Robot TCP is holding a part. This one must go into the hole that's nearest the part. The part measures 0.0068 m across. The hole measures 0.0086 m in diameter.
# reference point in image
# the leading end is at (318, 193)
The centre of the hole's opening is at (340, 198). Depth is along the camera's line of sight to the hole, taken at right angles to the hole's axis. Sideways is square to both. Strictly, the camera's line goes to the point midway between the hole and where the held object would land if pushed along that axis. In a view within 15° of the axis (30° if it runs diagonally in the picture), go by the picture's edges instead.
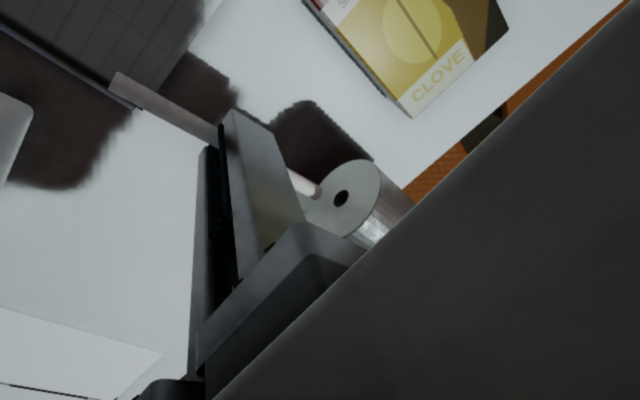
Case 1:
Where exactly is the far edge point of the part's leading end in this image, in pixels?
(315, 191)
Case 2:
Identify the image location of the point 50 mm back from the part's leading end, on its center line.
(220, 140)
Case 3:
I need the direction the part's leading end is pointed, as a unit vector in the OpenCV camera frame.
[0.73, 0.39, 0.55]
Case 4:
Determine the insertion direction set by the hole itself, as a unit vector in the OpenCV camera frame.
[0.66, 0.48, 0.57]
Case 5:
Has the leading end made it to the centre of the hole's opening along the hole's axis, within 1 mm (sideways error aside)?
no
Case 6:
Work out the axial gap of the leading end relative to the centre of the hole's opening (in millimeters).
5 mm
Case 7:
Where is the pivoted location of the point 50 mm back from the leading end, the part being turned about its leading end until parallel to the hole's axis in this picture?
(229, 128)
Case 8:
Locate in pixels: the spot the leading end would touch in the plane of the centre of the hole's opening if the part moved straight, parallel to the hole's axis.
(325, 199)
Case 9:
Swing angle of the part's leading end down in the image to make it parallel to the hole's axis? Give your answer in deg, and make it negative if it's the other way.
6
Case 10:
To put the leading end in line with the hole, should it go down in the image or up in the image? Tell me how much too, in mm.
up, 5 mm
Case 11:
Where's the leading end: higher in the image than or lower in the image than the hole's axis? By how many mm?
lower, 5 mm
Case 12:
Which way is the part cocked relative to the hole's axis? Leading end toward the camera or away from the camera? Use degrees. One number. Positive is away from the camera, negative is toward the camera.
-1
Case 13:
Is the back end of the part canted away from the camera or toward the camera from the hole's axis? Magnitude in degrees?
away, 1 deg
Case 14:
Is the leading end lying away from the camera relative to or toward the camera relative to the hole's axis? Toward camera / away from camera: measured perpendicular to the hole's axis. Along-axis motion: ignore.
away
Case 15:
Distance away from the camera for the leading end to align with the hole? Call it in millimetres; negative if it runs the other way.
-9
